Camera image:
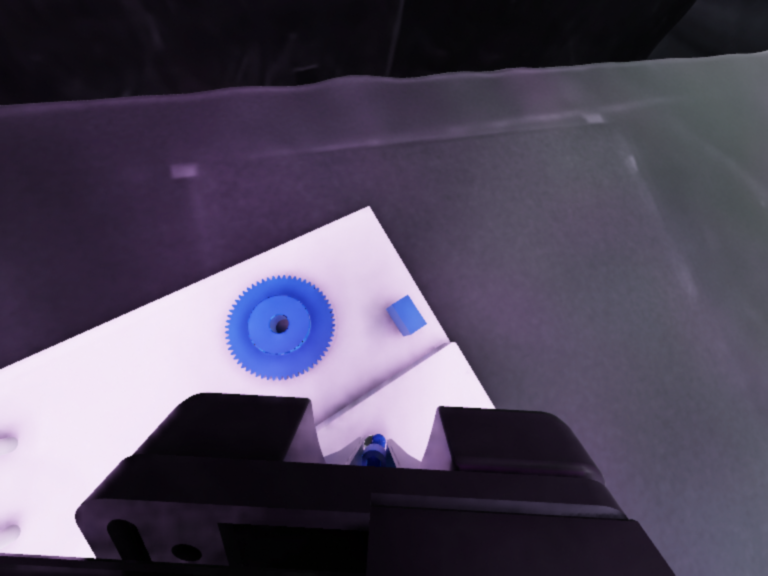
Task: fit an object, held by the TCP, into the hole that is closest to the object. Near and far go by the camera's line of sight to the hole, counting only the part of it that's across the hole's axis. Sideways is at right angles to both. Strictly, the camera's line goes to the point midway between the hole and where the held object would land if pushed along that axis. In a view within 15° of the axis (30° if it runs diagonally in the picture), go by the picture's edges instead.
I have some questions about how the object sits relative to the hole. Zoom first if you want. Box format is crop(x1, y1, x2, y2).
crop(330, 390, 430, 490)
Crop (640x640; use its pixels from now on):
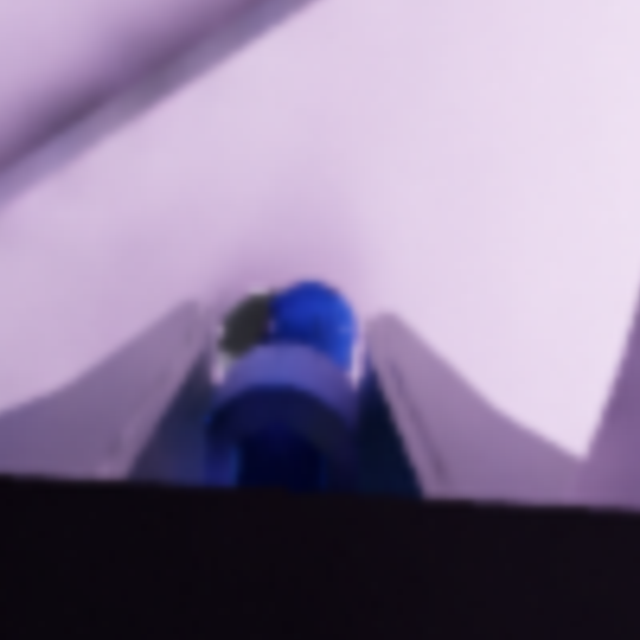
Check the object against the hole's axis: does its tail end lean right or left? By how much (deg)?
16° left
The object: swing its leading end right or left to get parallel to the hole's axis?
Left
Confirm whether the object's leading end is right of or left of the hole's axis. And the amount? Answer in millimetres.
3.8 mm right
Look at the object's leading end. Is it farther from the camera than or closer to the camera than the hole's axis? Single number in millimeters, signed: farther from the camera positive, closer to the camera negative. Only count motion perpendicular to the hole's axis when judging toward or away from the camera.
-0.1
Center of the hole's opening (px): (269,347)
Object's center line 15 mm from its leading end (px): (292,402)
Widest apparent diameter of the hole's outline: 114 px
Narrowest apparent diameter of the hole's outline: 100 px
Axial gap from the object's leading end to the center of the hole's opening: 2.9 mm
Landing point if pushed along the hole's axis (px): (304,319)
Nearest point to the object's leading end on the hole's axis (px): (274,357)
